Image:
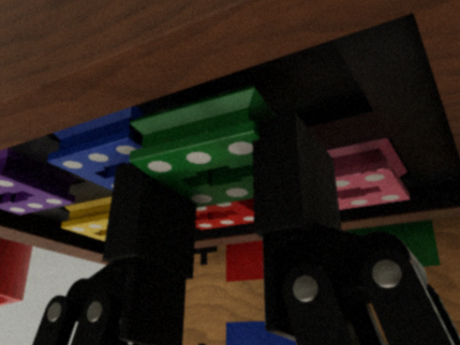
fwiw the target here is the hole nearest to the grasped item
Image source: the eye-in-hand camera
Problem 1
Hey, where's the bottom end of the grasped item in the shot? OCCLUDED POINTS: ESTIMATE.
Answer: [220, 128]
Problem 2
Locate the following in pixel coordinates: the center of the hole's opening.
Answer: [284, 98]
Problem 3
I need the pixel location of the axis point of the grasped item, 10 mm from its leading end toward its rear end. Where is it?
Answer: [219, 171]
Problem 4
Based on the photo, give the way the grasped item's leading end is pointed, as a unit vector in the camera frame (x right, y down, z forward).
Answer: [0.04, -0.87, 0.49]
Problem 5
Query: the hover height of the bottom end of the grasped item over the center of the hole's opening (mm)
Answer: 5
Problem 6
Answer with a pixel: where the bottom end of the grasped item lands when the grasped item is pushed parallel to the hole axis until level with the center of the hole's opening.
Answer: [220, 107]
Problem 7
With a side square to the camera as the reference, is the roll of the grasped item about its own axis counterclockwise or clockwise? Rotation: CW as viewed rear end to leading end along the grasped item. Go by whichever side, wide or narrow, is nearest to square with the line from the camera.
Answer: counterclockwise
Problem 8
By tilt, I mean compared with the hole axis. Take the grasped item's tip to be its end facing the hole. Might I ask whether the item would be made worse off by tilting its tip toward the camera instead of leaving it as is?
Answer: No
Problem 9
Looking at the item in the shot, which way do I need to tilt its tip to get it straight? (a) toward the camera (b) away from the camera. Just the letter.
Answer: a
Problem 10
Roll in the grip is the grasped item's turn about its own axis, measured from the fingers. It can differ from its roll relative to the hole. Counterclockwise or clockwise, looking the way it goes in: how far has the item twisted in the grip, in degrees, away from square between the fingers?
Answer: clockwise, 5.3 degrees
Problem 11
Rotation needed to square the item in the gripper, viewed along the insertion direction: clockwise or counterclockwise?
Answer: Counterclockwise
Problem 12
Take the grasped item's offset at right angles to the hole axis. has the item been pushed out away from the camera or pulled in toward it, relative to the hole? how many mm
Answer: pushed out away from the camera, 3 mm
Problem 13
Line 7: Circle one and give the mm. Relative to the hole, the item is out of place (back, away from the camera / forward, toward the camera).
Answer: Back, away from the camera, 3 mm
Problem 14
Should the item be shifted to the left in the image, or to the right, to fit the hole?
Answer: It should be shifted to the right.
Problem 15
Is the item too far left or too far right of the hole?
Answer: left
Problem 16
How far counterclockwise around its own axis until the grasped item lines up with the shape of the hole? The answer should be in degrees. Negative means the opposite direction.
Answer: 4.3
